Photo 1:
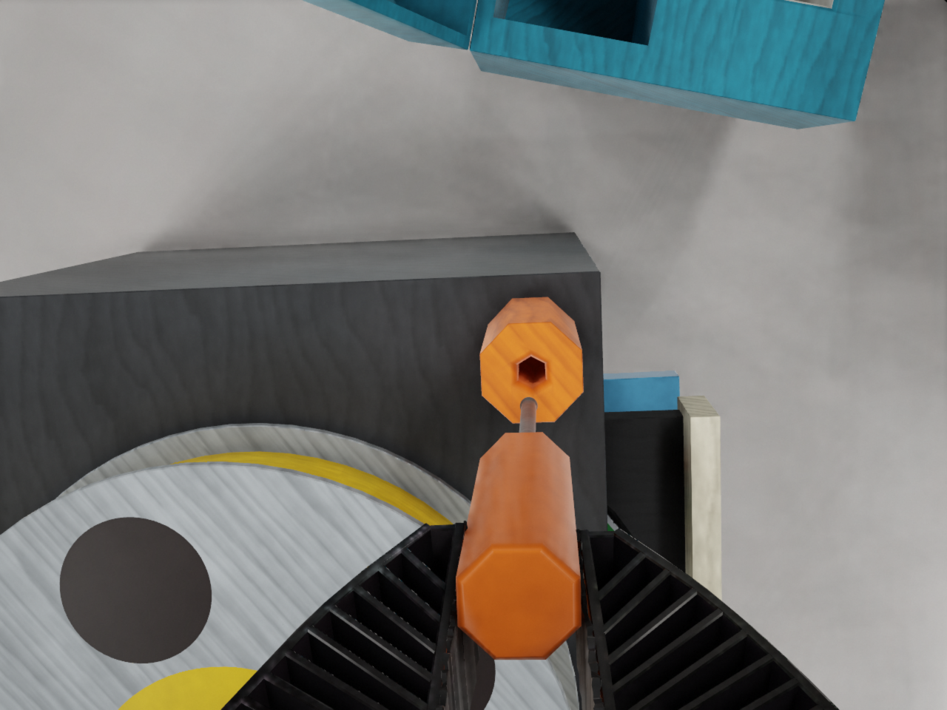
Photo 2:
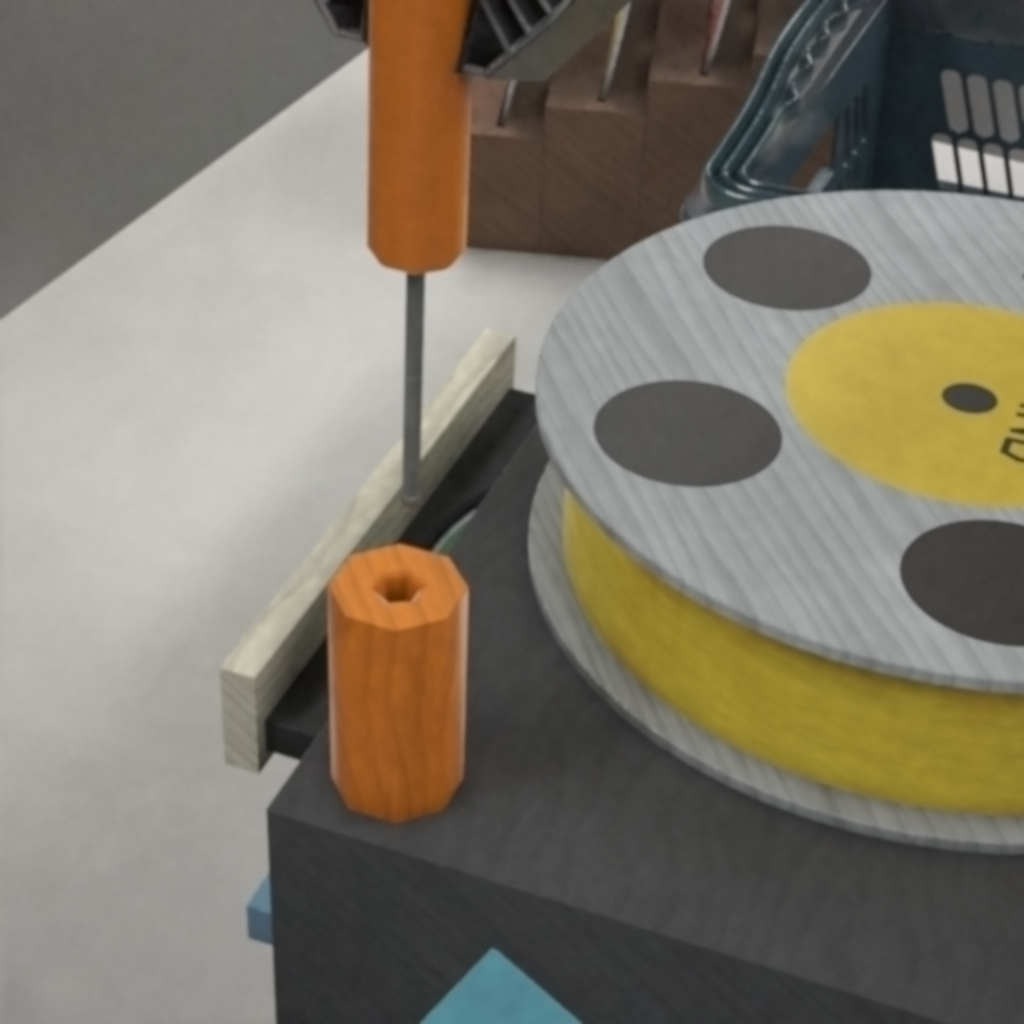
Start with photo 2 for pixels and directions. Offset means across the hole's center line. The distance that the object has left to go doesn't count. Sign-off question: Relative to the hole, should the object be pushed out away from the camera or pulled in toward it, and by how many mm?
In toward the camera, 2.9 mm
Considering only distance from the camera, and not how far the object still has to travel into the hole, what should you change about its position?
Move it closer to the camera
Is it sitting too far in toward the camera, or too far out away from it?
Too far out away from it
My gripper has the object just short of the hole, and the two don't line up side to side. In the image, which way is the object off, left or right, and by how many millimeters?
Right, 2.0 mm
